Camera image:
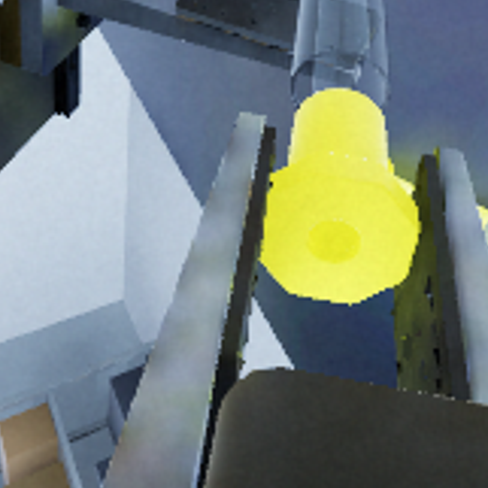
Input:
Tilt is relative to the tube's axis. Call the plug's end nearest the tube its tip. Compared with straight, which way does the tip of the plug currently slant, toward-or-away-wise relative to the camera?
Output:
Away from the camera
